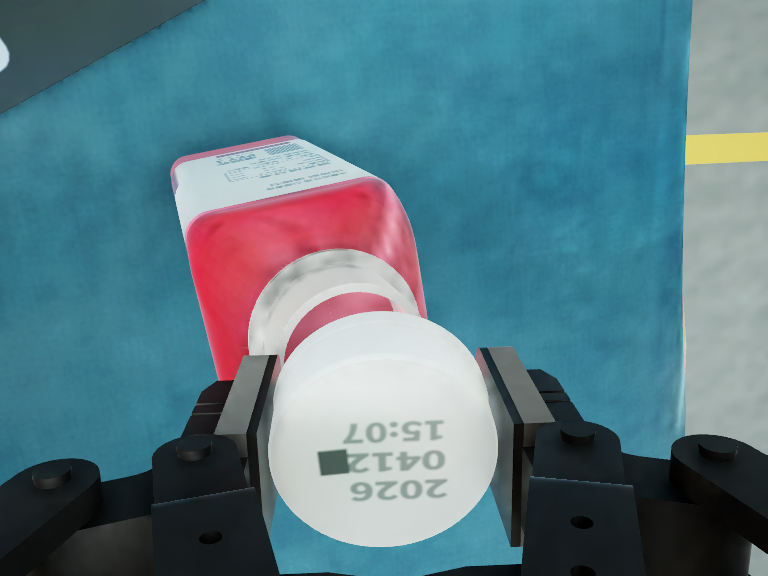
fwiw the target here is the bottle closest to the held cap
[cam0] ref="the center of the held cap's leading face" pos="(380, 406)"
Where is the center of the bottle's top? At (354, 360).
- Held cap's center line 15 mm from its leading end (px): (383, 453)
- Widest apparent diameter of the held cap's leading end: 213 px
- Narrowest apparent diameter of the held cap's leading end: 181 px
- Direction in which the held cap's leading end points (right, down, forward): [-0.04, -0.40, 0.91]
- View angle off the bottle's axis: 25°
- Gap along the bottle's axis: 18.9 mm
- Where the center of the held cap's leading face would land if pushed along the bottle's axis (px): (356, 370)
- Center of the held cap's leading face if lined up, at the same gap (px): (378, 395)
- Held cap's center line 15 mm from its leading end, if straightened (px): (404, 441)
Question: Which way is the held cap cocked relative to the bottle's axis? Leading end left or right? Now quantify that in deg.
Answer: Right, 14°
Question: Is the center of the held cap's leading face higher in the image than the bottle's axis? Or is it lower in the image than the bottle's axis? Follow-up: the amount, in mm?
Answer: Lower, 2.3 mm
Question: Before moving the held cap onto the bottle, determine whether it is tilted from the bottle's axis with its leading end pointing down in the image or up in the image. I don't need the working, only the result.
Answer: Up
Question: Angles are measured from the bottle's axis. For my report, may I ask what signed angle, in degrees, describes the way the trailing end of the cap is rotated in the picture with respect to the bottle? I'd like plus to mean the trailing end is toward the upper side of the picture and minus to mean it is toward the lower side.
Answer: -8°
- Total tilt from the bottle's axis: 16°
